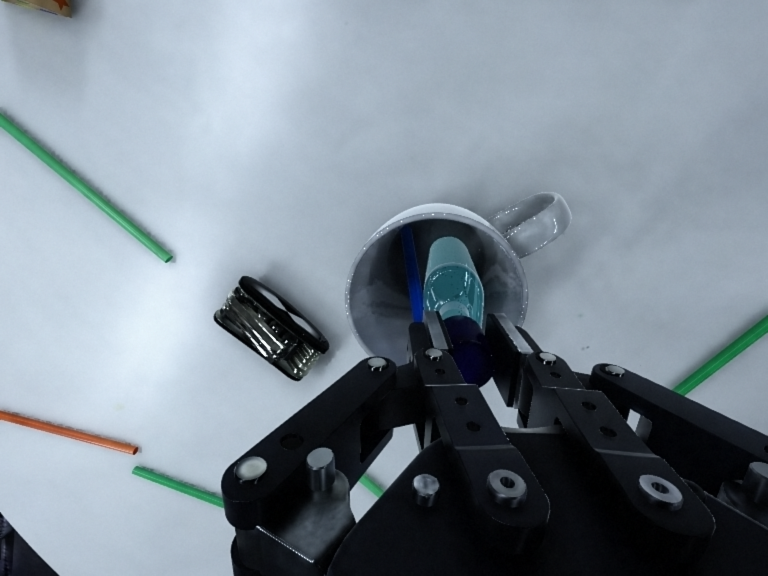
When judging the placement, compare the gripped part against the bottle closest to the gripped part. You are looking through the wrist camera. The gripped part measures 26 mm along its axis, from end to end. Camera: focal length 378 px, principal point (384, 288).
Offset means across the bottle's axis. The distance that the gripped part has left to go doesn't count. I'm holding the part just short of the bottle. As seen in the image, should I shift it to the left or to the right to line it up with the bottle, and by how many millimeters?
To the left, 1 mm
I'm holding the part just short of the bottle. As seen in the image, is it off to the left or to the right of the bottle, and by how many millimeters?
To the right, 1 mm
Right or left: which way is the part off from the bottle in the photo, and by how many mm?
Right, 1 mm
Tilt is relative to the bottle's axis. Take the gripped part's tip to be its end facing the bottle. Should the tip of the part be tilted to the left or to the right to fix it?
The tip should be tilted to the right.
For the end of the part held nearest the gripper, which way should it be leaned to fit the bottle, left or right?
left
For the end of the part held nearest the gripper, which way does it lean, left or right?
right
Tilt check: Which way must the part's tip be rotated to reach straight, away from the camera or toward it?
The tip must be rotated 2° away from the camera.
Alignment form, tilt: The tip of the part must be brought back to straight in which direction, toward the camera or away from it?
The tip must be brought back 2° away from the camera.
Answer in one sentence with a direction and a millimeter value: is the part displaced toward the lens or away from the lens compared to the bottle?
It is displaced 3 mm away from the lens.
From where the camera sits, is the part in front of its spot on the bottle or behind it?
behind
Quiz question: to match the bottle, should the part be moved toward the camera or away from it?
Toward it
